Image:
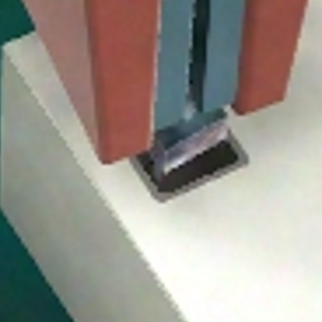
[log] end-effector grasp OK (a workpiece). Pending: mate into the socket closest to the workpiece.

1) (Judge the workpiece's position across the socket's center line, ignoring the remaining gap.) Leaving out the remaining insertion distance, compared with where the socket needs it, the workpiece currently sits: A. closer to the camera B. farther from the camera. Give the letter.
A
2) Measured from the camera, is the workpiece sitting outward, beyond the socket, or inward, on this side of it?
Inward
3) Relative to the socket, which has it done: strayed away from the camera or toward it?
toward
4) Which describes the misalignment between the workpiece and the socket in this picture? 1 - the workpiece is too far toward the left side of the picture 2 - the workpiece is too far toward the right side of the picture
1
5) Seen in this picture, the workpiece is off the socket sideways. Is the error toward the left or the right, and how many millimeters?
Toward the left, 1 mm
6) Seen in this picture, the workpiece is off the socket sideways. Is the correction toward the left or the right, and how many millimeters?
Toward the right, 1 mm
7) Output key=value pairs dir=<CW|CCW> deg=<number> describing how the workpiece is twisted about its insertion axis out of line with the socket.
dir=CCW deg=5
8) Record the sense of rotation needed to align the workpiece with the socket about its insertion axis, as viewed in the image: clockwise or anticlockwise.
clockwise
